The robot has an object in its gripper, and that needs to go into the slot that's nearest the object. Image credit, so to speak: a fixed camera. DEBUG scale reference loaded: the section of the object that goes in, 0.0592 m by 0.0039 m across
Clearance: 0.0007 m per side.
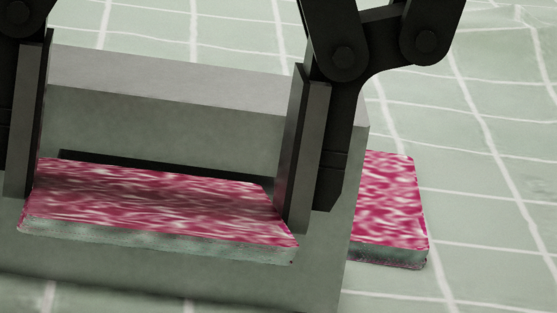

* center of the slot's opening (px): [167, 172]
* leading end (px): [150, 177]
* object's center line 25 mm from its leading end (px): [153, 193]
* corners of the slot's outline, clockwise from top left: [57, 148], [278, 177], [275, 195], [55, 166]
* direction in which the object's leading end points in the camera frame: [-0.10, -0.14, 0.98]
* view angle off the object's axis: 9 degrees
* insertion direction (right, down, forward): [-0.02, -0.34, 0.94]
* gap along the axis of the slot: 16 mm
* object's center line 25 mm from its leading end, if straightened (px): [145, 212]
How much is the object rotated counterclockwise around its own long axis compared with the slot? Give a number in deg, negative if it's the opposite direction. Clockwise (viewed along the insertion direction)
0
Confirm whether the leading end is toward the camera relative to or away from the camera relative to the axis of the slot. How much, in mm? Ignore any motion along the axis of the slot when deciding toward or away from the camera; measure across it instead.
4 mm toward
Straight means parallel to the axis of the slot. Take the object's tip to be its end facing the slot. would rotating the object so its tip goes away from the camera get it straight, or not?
no
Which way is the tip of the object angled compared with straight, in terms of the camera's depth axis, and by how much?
Away from the camera, 12°
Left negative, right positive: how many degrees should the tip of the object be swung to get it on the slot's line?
3°
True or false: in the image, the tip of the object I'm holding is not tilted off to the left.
False
